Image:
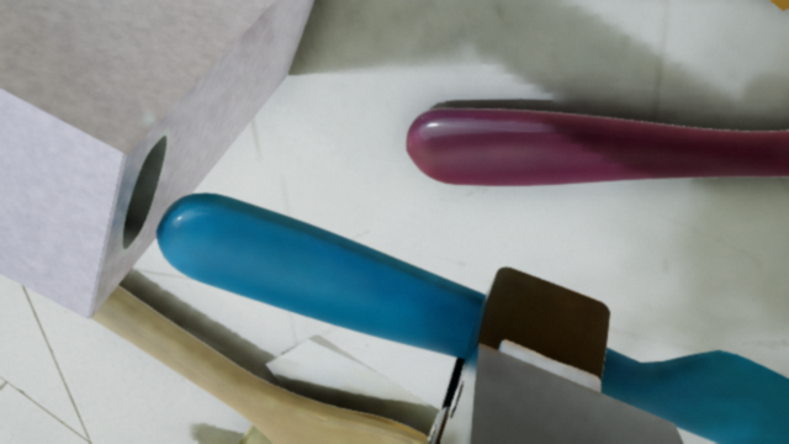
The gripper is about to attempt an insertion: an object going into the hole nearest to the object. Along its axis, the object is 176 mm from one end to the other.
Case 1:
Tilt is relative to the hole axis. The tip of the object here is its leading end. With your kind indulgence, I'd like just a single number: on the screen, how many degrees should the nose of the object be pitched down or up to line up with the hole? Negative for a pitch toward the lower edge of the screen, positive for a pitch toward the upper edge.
+8°
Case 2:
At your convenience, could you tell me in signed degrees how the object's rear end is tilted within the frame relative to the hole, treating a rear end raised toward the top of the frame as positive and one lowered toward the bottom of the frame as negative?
+8°
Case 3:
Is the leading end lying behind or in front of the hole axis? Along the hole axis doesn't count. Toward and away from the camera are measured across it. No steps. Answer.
Behind
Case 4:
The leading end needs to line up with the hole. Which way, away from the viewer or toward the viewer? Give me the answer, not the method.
Toward
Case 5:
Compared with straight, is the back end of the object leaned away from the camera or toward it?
Away from the camera
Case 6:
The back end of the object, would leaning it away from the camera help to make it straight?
No
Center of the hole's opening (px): (143, 196)
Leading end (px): (159, 224)
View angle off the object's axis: 81°
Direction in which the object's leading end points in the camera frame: [-0.94, -0.34, -0.09]
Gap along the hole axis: 3.4 mm
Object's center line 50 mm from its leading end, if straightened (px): (394, 346)
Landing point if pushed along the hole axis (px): (143, 215)
